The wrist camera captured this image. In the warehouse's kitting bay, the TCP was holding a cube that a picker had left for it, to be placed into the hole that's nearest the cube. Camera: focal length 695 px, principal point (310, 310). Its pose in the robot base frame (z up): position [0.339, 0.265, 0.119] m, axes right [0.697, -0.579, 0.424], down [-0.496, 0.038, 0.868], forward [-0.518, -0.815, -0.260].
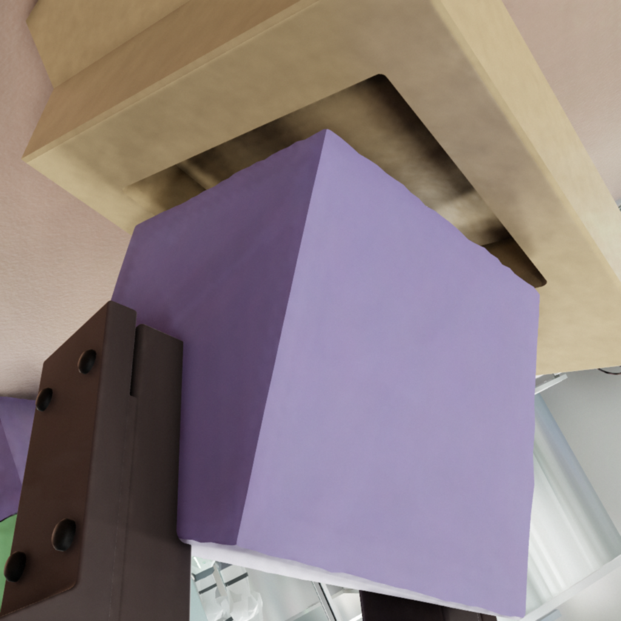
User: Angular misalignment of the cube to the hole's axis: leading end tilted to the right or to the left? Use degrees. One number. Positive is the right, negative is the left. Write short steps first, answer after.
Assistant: Leading end at (334, 256)
50 mm back along its center line: (282, 512)
If it were straight, that would be at (288, 509)
The difference has a component of 5.9 px to the left
At about 5.94 px/mm, that's 5.9 / 5.94 = 1.0 mm
Its back end leans asin(1.0 / 50) = 1° that way, so its leading end points to the right
Final answer: 1
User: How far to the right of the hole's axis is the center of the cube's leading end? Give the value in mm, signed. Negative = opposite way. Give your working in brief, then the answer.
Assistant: Leading end at (334, 256), hole at (338, 238)
Gap along the axis ≈ 4.8 mm
Pushed straight in, it lands at (337, 236)
Its miss has a component of 0.8 px to the left
Scale that way ≈ 4.95 px/mm
Offset = 0.8 / 4.95 = 0.2 mm
Final answer: -0.2
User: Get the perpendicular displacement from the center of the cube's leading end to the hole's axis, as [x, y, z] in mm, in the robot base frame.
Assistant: [-0.2, -0.4, 0.1]
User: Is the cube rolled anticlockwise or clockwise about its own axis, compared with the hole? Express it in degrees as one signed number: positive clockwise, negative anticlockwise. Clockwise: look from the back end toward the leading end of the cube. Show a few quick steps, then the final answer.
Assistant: Across its leading end, its midline runs from (214, 181) to (427, 315)
Matched to the hole, that would run from (230, 174) to (411, 318)
So it's rolled about 8° anticlockwise
Final answer: -8
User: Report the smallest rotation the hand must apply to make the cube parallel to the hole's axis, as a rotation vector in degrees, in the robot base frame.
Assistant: [-2, 3, -3]
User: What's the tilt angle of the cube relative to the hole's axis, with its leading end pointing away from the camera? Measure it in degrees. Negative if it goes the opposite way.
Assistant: -5
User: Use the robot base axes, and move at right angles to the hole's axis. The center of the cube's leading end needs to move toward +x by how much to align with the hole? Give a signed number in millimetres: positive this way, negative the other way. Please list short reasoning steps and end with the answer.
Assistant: Move to the right ≈ 0.2 mm, along [0.61, -0.55, 0.58]
Move further from the camera ≈ 0.4 mm, along [-0.73, -0.67, 0.14]
x: 0.2 × 0.61 + 0.4 × -0.73 = -0.2 mm
Final answer: -0.2
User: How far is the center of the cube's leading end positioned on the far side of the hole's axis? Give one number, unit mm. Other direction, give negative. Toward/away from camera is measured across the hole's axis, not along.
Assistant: -0.4
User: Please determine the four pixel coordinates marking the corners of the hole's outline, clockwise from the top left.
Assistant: (119, 189), (383, 71), (550, 285), (313, 331)
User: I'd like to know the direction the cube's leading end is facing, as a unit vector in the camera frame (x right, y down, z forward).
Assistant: [0.19, -0.90, 0.38]
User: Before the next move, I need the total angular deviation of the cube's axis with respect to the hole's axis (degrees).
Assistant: 5 degrees
